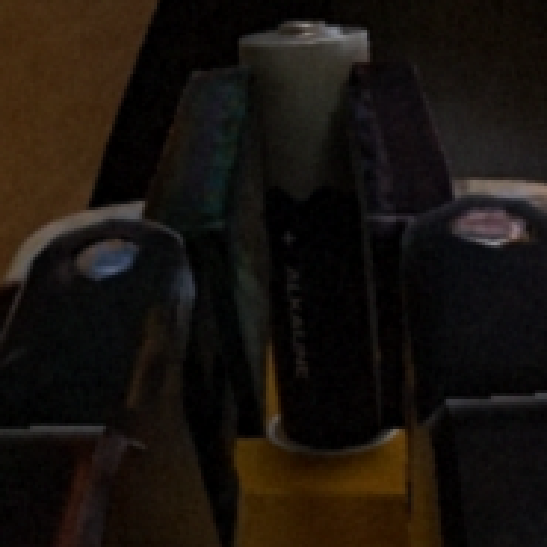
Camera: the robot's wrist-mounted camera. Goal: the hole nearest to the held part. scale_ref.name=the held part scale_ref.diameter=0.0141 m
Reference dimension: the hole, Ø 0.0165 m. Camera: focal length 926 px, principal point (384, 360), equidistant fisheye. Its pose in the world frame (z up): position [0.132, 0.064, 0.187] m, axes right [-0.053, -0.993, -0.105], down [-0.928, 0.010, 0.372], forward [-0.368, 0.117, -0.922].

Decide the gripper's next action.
Swing the held part's back end 5° away from the camera, pivoting on its leading end. Move the held part 4.9 mm away from the camera. Then slide it straight in.
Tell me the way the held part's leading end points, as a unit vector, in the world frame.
[-1.00, 0.01, -0.09]
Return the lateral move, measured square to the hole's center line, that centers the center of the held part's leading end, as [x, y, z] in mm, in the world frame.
[0.0, 1.0, -4.8]
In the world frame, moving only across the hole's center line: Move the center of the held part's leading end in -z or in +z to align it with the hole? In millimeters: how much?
4.8 mm -z
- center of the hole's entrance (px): (334, 424)
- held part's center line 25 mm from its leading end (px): (318, 238)
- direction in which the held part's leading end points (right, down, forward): [0.05, 0.89, 0.45]
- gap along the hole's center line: 2.6 mm
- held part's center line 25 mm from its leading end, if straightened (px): (319, 233)
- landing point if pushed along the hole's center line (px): (336, 440)
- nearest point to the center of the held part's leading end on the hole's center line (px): (332, 407)
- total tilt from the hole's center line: 5°
